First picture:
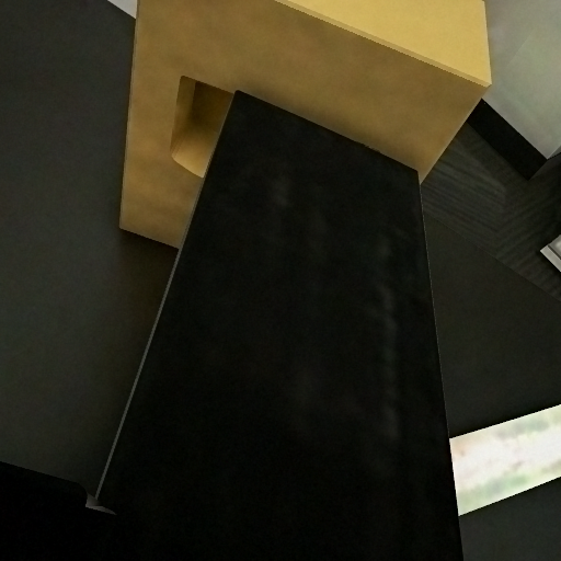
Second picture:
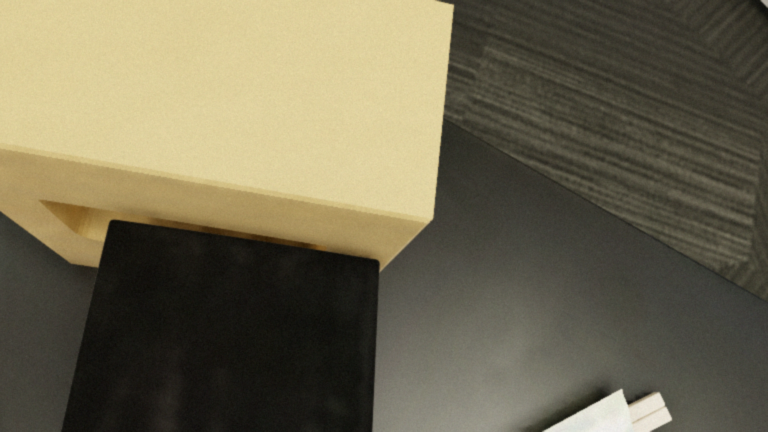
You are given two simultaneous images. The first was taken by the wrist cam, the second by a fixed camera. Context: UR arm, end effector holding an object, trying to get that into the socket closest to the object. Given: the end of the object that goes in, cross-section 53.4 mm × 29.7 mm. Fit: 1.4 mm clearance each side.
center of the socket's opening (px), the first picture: (267, 157)
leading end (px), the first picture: (308, 171)
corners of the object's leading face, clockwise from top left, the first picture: (236, 86), (419, 167), (365, 240), (203, 174)
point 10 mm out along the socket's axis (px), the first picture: (260, 180)
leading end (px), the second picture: (245, 260)
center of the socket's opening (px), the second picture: (194, 242)
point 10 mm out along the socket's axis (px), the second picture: (184, 286)
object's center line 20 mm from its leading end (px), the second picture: (232, 351)
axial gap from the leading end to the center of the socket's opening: 3 mm
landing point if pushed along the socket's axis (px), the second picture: (248, 248)
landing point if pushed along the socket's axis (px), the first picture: (309, 164)
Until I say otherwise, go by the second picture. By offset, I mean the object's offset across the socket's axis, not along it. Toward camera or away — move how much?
4 mm away from the camera.
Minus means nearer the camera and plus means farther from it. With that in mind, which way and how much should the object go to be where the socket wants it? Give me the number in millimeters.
+4 mm
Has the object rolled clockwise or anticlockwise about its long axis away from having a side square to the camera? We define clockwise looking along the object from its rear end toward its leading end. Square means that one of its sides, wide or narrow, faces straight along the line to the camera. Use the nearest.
clockwise
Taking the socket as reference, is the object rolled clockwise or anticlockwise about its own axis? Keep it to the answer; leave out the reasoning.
clockwise
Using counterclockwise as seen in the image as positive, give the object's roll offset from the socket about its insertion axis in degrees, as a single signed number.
-5
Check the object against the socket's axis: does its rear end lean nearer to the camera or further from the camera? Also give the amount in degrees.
7 deg nearer
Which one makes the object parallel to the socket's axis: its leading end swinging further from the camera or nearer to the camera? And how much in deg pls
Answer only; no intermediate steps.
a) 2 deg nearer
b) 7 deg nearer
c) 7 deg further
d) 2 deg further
b
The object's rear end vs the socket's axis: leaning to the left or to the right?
right
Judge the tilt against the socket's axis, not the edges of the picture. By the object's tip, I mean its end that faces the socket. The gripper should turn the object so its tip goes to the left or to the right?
So the tip goes to the right.
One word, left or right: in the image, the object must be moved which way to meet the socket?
left
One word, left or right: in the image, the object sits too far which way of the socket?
right
